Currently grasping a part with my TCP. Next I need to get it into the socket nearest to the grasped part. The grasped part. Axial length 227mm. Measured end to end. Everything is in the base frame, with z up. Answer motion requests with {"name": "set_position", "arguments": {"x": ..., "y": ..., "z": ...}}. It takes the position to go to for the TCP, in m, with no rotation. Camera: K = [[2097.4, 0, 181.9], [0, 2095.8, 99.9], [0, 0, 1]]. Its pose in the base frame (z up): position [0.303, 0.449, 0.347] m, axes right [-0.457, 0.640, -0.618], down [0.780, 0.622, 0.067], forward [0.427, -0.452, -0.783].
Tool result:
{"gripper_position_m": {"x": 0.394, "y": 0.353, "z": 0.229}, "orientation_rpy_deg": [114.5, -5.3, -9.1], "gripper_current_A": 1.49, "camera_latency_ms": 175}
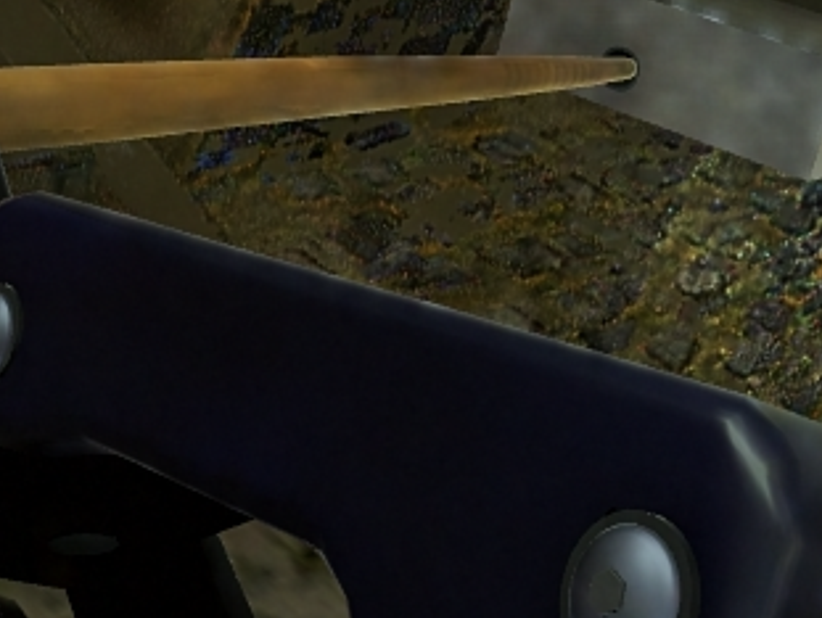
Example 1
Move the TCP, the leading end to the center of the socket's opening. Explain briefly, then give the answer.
Now at {"x": 0.394, "y": 0.353, "z": 0.229}
Move by {"x": 0.001, "y": -0.001, "z": -0.001}
x: 0.394 + 0.001 = 0.395
y: 0.353 - 0.001 = 0.352
z: 0.229 - 0.001 = 0.228
=> {"name": "set_position", "arguments": {"x": 0.395, "y": 0.352, "z": 0.228}}
